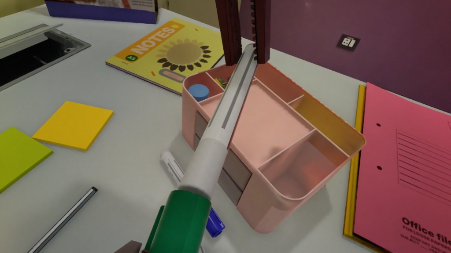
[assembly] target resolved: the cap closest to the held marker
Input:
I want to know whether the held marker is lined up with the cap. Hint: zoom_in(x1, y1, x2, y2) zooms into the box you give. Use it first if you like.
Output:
zoom_in(140, 90, 270, 220)
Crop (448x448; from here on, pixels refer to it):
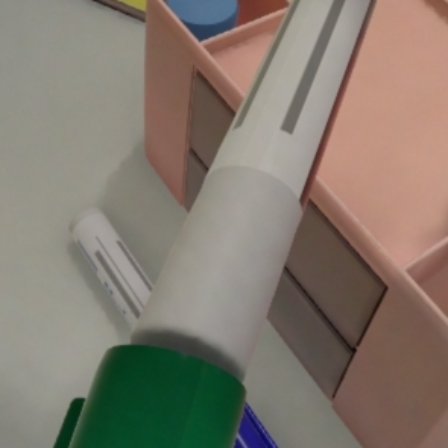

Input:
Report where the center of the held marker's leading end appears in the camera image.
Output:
[184, 365]

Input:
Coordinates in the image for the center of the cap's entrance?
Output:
[175, 376]

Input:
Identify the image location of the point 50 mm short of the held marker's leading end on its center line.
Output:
[303, 77]

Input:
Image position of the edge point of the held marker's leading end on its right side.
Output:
[242, 387]

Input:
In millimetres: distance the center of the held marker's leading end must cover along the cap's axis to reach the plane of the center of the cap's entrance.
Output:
1.5 mm

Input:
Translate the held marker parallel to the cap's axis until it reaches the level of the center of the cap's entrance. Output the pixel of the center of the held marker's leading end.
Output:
[180, 378]

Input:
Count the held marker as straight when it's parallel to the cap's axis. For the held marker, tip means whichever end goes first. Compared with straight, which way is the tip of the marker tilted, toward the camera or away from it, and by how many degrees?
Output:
Toward the camera, 7.6°

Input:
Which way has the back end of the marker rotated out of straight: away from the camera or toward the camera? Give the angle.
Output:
Away from the camera, 7.6°

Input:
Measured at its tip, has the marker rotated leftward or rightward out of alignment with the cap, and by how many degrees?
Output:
Leftward, 5.0°

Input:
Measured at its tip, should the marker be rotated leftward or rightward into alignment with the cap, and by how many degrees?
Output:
Rightward, 5.0°
